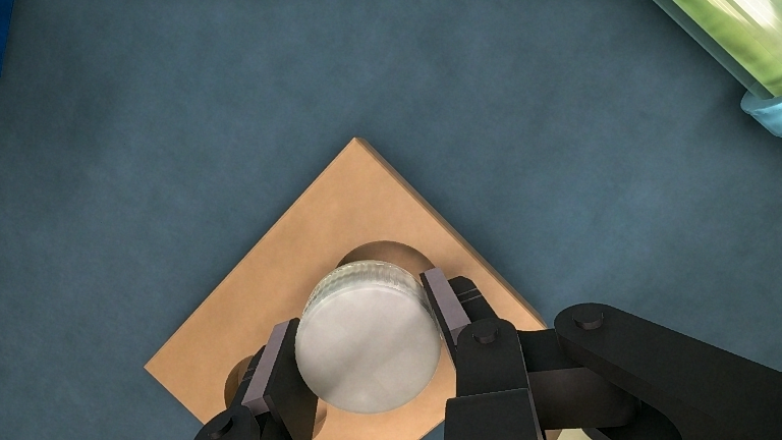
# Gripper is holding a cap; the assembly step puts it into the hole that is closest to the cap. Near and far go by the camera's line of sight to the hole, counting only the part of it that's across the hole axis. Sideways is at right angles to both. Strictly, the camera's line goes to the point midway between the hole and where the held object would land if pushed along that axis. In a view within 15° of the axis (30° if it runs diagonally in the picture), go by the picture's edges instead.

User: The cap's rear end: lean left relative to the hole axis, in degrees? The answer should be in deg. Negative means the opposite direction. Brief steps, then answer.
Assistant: Leading end at (369,321)
10 mm back along its center line: (369,336)
If it were straight, that would be at (363,335)
The difference has a component of 5.8 px right
At about 3.4 px/mm, that's 5.8 / 3.4 = 1.7 mm
Its rear end leans asin(1.7 / 10) = 10° that way, so its leading end points left
Final answer: -10
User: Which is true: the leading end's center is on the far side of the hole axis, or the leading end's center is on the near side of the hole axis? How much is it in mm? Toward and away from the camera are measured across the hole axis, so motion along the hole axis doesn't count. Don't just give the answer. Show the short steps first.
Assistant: Leading end at (369,321), hole at (386,298)
Gap along the axis ≈ 19.9 mm
Pushed straight in, it lands at (379,298)
Its miss has a component of 2.4 px to the far side
Scale that way ≈ 2.53 px/mm
Offset = 2.4 / 2.53 = 0.9 mm
Final answer: Far side, 0.9 mm
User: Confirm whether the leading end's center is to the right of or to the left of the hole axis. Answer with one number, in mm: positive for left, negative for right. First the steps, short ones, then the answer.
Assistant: Leading end at (369,321), hole at (386,298)
Gap along the axis ≈ 19.9 mm
Pushed straight in, it lands at (379,298)
Its miss has a component of 6.6 px left
Scale that way ≈ 2.7 px/mm
Offset = 6.6 / 2.7 = 2.4 mm
Final answer: 2.4
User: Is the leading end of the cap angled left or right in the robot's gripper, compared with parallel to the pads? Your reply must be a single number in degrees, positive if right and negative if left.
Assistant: 1
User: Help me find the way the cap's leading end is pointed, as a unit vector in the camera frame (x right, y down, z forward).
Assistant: [-0.05, -0.20, 0.98]
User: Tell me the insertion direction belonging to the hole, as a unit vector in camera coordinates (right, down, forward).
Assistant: [0.13, -0.17, 0.98]
